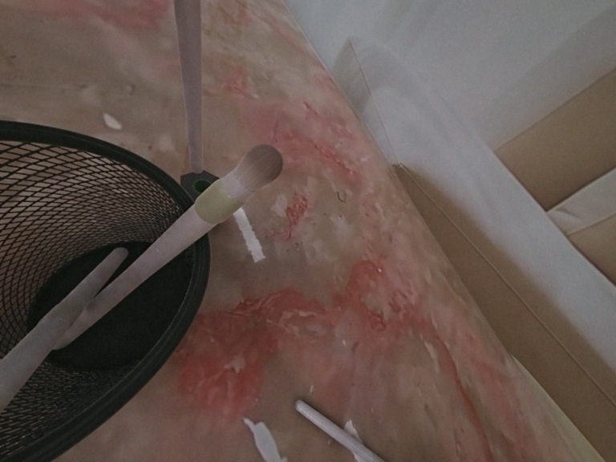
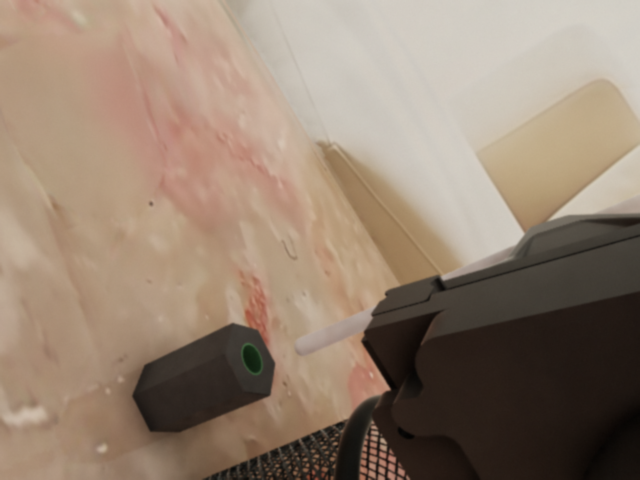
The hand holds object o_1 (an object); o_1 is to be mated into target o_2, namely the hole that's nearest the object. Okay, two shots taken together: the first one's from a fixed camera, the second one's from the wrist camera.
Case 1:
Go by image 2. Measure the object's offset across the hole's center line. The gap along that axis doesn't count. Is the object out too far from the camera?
No
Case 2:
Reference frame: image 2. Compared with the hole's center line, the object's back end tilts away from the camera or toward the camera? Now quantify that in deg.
0°
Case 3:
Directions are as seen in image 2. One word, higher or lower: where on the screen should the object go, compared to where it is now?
higher
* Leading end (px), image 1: x=197, y=171
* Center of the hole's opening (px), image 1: x=203, y=186
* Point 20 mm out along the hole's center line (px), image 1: x=203, y=167
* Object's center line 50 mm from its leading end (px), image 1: x=192, y=82
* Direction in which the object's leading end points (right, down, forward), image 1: [-0.45, 0.37, 0.81]
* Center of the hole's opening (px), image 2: x=252, y=358
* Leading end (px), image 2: x=295, y=349
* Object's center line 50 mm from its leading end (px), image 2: x=428, y=293
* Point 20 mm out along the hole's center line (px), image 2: x=297, y=338
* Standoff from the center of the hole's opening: 19 mm
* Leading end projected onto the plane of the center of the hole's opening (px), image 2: x=251, y=368
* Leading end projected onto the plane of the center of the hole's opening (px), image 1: x=197, y=189
